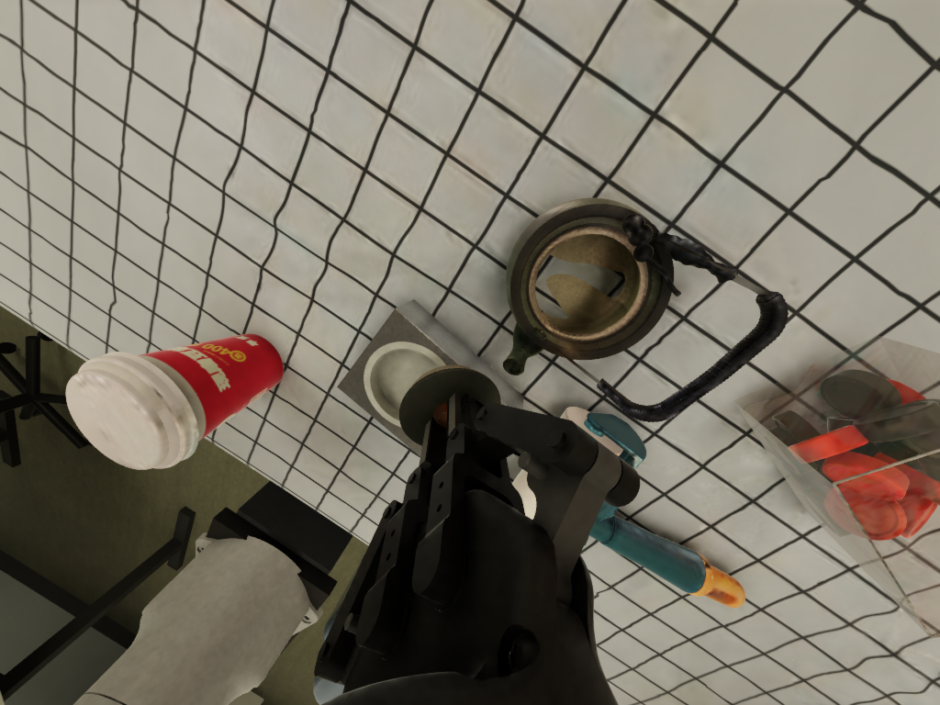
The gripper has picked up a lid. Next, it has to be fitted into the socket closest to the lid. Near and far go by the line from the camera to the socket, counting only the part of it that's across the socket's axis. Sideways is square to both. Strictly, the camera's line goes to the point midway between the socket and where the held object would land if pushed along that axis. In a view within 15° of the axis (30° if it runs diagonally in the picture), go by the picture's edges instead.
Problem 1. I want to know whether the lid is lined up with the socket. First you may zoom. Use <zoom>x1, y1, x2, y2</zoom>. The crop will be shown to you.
<zoom>300, 220, 660, 580</zoom>
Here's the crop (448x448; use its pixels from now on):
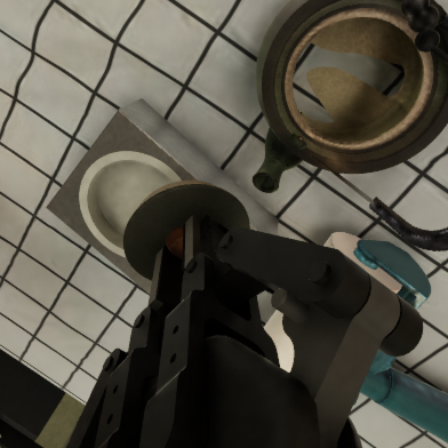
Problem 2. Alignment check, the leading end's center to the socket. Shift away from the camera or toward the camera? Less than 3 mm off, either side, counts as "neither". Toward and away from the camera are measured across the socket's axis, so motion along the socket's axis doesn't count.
Away
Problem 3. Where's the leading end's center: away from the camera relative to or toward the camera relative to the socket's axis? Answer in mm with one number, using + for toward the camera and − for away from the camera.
30
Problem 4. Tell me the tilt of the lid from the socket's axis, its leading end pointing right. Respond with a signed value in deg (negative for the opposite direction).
-26
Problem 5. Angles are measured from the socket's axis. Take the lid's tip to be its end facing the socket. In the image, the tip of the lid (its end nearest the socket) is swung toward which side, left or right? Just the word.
left
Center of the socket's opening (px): (135, 209)
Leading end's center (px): (184, 223)
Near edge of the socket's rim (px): (161, 171)
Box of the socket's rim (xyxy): [87, 159, 185, 253]
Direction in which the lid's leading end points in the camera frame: [-0.22, -0.50, 0.84]
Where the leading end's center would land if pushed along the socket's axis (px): (197, 199)
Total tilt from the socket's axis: 27°
